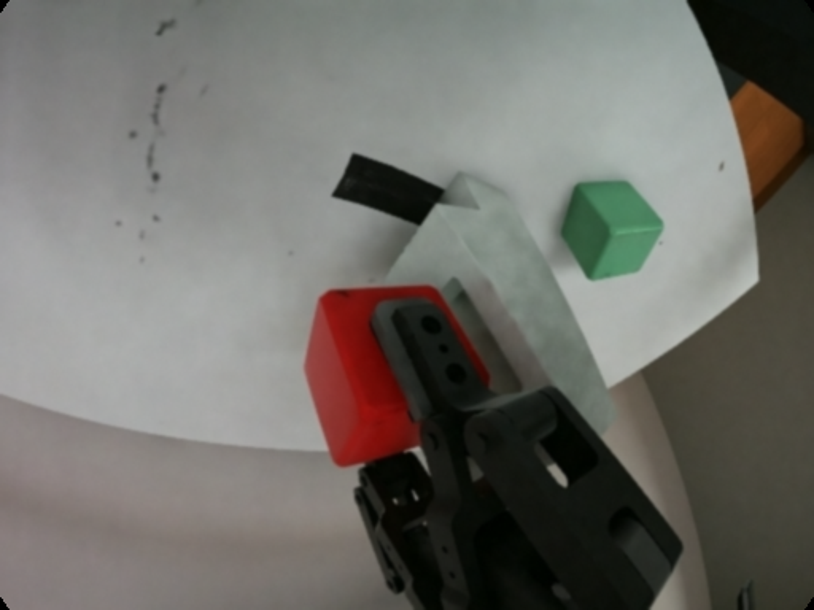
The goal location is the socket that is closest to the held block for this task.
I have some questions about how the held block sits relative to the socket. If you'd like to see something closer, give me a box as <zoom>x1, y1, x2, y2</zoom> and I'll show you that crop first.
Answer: <zoom>270, 200, 570, 500</zoom>
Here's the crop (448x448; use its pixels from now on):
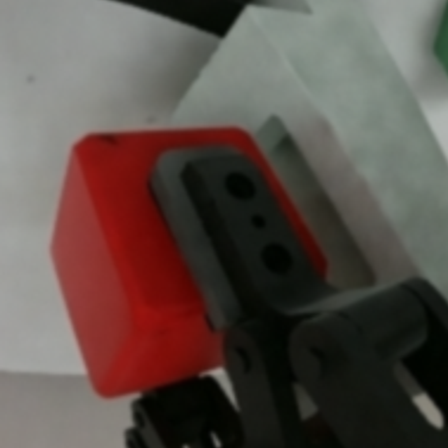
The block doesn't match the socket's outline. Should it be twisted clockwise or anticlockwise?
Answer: clockwise
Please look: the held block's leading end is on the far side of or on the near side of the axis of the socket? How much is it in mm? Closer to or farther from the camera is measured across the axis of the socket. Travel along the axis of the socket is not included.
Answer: 0.4 mm to the near side
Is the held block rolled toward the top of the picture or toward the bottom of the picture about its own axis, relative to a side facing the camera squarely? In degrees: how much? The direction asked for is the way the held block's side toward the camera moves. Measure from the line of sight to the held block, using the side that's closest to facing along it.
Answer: 28.0 degrees up
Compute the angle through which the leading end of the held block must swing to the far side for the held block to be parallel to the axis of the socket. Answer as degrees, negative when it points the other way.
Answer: 7.3
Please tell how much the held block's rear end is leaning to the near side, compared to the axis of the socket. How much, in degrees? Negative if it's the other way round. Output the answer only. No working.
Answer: -7.3
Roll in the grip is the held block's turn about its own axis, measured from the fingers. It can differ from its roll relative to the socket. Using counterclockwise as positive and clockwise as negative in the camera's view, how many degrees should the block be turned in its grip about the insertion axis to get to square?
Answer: -6.6°
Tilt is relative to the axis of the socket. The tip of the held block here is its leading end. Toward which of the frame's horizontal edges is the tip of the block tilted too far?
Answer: Toward the bottom edge
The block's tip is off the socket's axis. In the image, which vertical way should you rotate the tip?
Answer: Up
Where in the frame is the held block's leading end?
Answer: [251, 247]
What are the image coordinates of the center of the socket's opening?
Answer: [268, 242]
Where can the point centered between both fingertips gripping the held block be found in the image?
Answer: [160, 234]
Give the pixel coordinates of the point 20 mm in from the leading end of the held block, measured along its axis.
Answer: [186, 259]
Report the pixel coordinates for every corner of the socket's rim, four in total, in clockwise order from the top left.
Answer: [275, 110], [379, 283], [259, 354], [187, 212]
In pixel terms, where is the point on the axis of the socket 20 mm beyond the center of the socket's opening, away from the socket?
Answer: [214, 259]
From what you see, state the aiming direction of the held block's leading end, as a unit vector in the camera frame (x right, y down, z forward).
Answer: [0.86, -0.07, 0.51]
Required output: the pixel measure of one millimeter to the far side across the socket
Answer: 2.5
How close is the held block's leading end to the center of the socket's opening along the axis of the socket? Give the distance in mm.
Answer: 7.0 mm
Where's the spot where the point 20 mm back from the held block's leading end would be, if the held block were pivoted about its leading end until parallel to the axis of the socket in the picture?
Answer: [193, 264]
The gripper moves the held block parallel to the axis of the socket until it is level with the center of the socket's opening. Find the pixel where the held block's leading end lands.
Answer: [268, 241]
